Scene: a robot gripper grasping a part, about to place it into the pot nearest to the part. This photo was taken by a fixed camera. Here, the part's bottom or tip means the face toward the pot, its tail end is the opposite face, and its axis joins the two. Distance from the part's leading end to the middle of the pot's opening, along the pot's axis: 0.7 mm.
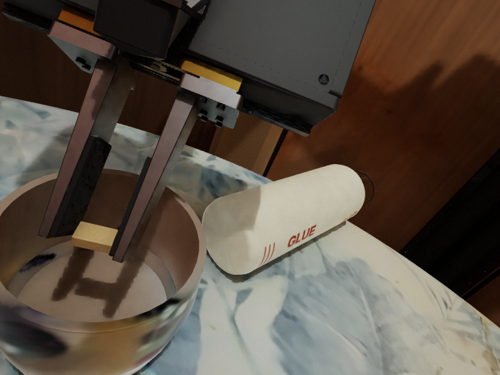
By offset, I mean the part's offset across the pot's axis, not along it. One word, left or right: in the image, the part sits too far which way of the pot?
left
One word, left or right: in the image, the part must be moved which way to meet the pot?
right
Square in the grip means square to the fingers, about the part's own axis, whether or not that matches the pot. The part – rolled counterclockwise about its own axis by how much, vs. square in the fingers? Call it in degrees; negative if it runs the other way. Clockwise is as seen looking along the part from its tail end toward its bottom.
8
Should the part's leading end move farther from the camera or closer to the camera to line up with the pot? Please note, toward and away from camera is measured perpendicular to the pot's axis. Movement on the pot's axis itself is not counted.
farther
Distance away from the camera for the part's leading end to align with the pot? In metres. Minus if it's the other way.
0.006
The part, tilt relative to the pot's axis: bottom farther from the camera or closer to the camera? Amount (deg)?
0°
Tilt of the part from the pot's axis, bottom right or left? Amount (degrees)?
right, 1°
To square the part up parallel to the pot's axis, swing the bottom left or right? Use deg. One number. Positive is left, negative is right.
1
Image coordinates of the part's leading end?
(97, 242)
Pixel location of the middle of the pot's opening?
(107, 233)
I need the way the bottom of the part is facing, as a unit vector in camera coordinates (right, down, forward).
[-0.34, 0.74, 0.58]
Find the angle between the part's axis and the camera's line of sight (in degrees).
39°
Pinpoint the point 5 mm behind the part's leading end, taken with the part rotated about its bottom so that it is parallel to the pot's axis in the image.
(98, 235)
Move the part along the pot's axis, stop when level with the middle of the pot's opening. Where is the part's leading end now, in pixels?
(97, 243)
